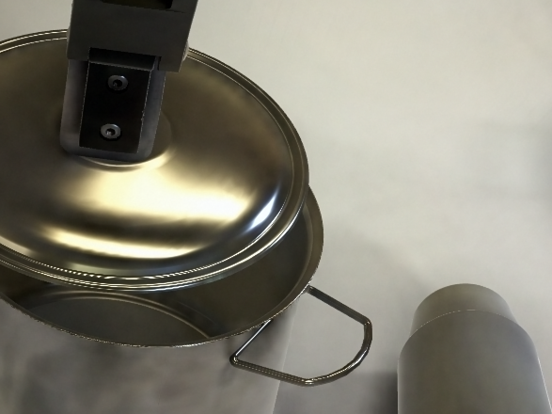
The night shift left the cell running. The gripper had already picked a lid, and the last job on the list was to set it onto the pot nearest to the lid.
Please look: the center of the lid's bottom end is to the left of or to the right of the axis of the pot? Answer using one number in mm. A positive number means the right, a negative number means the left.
-8
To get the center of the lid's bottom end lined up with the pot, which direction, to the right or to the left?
Right
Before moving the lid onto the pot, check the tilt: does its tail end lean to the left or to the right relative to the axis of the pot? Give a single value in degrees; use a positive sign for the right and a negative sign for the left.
-1
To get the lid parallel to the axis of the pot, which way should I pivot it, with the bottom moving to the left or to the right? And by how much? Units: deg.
Left, 1°
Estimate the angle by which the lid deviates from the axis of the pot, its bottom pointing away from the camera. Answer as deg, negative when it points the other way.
0
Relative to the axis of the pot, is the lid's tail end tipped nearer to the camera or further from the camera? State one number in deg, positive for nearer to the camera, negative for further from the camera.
0
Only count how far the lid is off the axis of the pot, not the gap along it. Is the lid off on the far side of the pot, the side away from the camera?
No
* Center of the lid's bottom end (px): (110, 154)
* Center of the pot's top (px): (136, 210)
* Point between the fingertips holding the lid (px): (105, 124)
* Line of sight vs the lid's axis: 50°
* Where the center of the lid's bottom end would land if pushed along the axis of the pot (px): (100, 221)
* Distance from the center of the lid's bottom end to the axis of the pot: 10 mm
